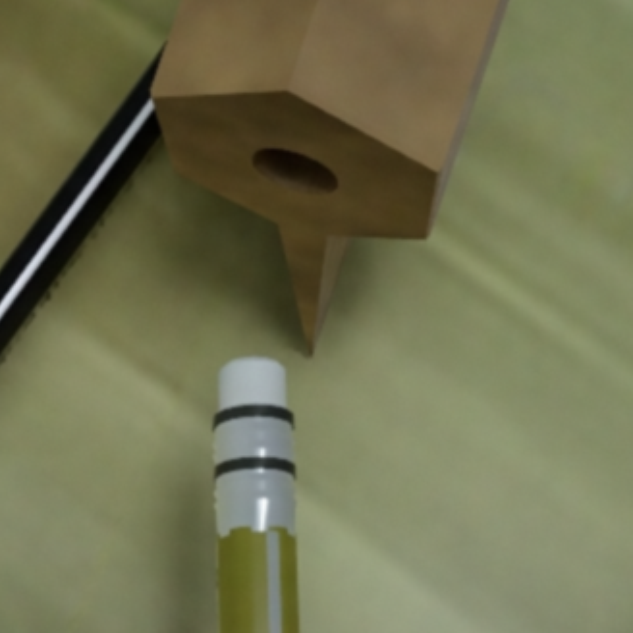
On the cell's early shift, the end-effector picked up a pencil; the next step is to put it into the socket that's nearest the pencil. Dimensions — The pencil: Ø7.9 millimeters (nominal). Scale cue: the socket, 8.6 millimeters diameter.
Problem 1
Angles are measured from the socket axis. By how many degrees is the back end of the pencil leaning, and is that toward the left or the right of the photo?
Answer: 19°, toward the right.
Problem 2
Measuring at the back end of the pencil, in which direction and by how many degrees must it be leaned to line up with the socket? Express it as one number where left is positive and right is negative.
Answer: +19°
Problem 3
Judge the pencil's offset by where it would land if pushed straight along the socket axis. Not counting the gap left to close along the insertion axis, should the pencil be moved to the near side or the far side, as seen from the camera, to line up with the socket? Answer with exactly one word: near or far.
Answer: near
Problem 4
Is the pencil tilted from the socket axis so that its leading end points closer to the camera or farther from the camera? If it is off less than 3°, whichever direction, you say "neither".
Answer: farther
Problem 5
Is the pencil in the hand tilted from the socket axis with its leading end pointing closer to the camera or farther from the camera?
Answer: farther
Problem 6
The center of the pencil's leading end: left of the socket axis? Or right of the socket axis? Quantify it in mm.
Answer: 2.2 mm right
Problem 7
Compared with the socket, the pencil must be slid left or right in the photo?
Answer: Left
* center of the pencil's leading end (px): (251, 366)
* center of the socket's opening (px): (294, 172)
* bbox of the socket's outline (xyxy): [251, 148, 337, 194]
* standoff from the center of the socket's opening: 17.8 mm
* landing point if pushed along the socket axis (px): (309, 197)
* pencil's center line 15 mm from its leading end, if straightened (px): (202, 510)
